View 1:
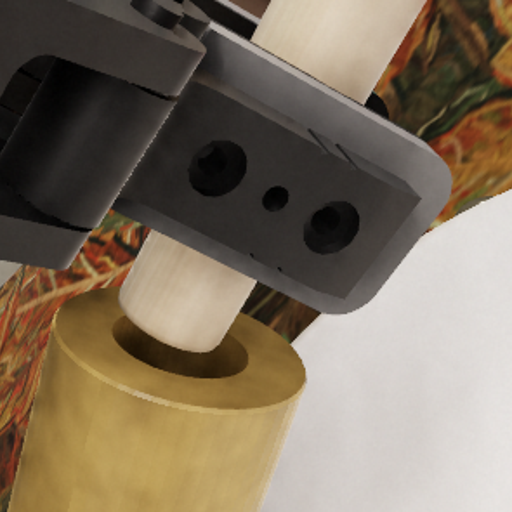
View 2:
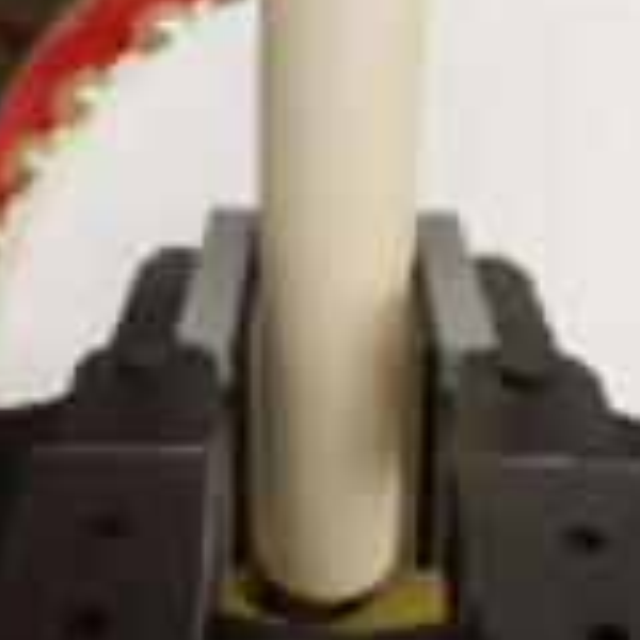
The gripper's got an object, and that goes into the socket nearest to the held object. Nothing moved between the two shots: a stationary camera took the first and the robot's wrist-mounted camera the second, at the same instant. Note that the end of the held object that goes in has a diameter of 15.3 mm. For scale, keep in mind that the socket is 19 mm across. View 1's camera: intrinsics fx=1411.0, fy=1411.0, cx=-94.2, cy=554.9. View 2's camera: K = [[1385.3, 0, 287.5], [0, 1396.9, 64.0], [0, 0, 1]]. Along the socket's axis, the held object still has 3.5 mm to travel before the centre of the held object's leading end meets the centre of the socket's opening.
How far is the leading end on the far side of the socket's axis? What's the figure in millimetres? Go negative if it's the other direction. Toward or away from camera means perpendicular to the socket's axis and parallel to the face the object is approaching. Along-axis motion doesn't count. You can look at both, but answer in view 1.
-3.1
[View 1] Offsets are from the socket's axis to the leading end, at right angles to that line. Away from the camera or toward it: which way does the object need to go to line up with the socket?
away
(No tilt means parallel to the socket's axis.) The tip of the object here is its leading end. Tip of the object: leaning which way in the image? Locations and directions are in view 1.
Left
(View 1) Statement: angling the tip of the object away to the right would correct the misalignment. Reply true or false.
true
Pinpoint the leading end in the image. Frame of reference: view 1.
(164, 325)
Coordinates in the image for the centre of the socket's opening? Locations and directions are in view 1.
(180, 343)
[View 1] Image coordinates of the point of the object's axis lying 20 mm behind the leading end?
(240, 191)
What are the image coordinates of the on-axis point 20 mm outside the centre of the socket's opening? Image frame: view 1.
(221, 205)
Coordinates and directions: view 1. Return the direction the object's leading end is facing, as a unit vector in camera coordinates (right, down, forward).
[-0.37, 0.75, 0.54]
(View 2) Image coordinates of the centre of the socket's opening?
(308, 550)
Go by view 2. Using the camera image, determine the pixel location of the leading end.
(325, 558)
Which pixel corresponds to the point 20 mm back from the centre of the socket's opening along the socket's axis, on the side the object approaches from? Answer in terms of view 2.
(308, 428)
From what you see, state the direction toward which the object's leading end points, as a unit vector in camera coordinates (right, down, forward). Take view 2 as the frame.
[-0.02, 0.94, 0.35]
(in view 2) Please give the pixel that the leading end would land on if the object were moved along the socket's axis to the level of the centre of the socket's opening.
(325, 577)
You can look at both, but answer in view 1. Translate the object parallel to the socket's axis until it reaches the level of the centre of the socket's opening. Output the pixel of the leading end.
(158, 348)
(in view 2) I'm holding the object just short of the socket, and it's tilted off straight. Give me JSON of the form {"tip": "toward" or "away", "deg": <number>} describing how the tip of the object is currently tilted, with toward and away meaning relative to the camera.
{"tip": "toward", "deg": 13}
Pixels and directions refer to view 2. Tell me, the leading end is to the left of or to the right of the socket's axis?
right
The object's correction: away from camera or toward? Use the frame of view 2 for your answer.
Away from the camera.
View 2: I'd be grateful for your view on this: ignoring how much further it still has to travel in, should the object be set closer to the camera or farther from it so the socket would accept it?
farther
